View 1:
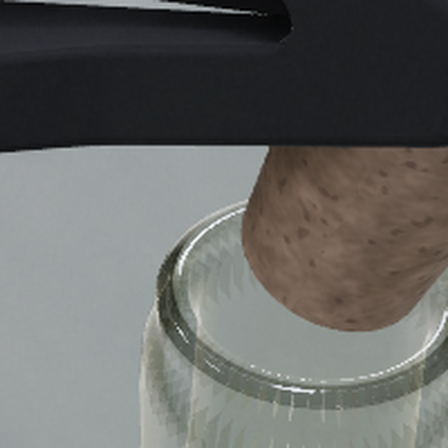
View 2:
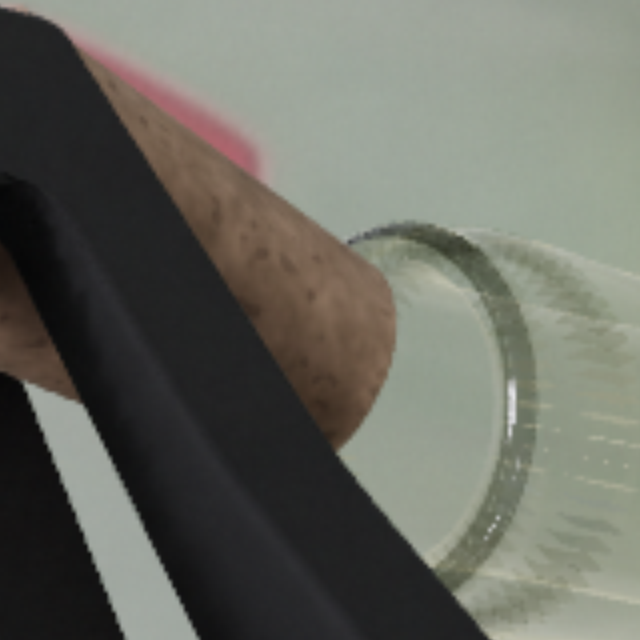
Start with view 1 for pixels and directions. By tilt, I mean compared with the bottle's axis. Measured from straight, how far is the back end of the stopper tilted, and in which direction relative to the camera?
9°, toward the camera

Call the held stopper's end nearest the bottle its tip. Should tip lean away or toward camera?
toward

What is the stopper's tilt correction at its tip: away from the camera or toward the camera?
The tip needs 9° toward the camera.

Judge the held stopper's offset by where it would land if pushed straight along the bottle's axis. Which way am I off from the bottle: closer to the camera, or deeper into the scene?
Closer to the camera.

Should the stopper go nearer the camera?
No

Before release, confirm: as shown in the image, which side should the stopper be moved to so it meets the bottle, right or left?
Left

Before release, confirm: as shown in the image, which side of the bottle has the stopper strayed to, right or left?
Right

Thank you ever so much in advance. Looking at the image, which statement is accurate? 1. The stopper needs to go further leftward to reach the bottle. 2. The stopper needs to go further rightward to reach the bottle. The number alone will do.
1

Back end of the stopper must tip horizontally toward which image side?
Left
